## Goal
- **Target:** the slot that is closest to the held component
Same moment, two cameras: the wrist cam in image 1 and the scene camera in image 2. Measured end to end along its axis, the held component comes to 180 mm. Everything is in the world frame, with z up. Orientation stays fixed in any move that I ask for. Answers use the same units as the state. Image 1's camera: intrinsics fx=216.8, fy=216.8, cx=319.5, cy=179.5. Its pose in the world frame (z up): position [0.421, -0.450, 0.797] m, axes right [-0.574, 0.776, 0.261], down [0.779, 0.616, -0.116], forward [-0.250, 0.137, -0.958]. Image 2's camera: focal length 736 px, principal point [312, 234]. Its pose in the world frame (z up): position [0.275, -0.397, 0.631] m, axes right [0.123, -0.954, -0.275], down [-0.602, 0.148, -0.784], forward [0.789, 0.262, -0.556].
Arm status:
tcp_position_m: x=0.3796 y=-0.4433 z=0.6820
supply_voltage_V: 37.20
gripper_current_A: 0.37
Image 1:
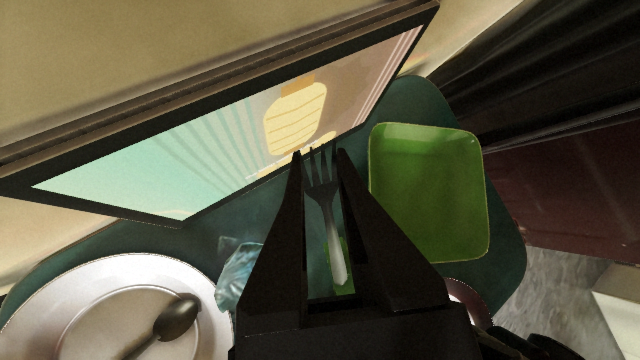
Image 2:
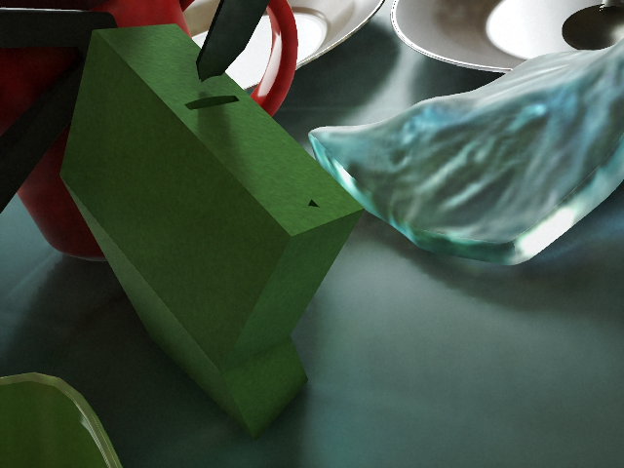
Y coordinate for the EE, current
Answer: -0.4433 m
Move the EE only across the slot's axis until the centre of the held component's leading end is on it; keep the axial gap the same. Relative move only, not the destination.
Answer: x=-0.0071 y=-0.0023 z=-0.0020
